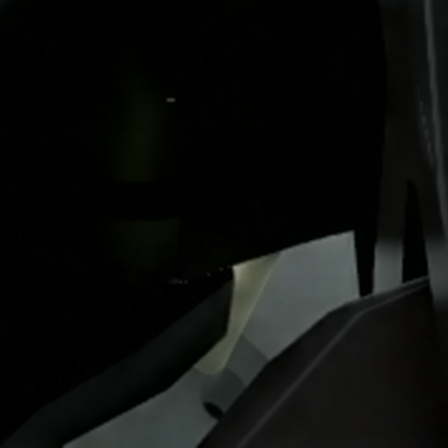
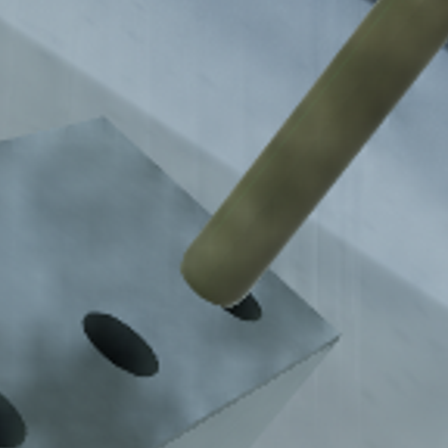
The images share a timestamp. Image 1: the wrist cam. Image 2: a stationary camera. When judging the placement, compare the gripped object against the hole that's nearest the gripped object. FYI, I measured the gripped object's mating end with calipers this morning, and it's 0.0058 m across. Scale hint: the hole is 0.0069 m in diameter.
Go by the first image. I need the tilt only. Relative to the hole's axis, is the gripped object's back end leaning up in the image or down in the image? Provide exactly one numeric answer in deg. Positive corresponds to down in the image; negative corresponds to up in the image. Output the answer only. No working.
0

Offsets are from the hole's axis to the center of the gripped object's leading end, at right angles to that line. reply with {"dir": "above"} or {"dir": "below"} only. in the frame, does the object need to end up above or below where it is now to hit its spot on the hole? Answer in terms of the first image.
{"dir": "below"}
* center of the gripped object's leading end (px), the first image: (207, 354)
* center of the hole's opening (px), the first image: (223, 394)
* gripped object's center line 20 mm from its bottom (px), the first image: (220, 325)
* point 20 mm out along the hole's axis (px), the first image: (237, 367)
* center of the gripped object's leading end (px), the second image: (203, 289)
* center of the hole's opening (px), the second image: (120, 344)
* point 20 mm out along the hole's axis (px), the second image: (275, 146)
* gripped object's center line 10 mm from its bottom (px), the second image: (279, 191)
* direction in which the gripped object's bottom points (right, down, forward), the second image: [-0.56, 0.77, 0.31]
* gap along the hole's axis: 6 mm
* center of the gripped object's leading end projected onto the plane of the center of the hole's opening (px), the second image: (160, 343)
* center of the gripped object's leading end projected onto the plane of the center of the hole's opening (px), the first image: (204, 362)
